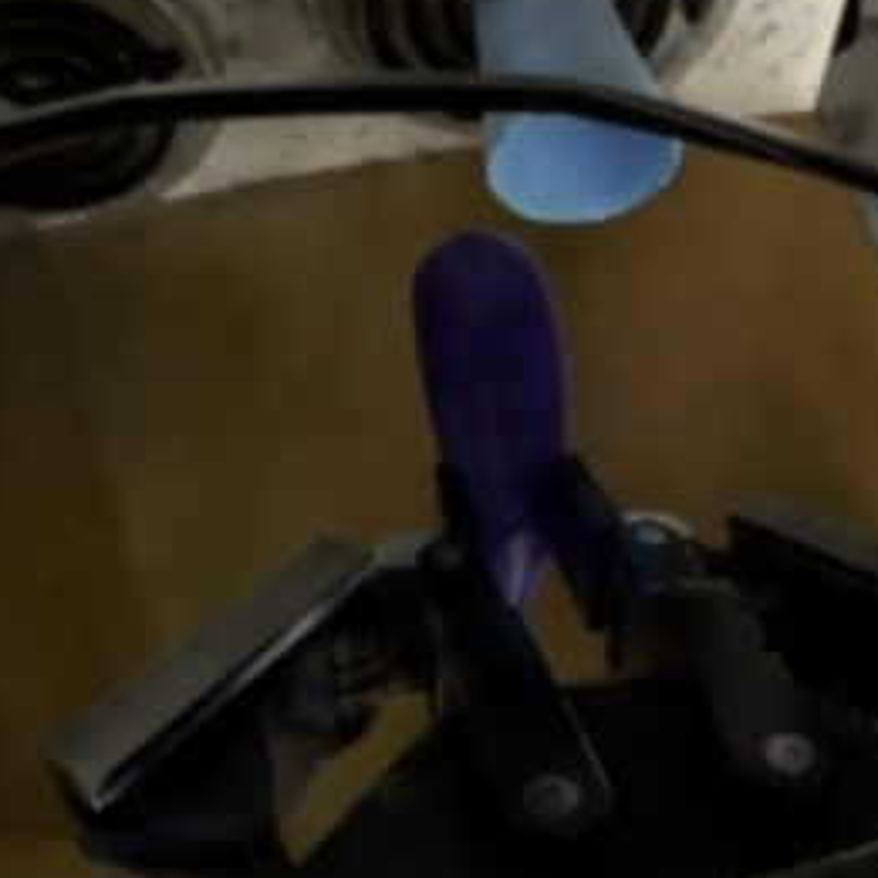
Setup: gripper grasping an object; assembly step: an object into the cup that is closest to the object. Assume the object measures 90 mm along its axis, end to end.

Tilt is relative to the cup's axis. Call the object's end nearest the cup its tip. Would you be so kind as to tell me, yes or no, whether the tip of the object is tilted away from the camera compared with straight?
No

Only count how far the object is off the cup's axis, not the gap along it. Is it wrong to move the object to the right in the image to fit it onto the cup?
No
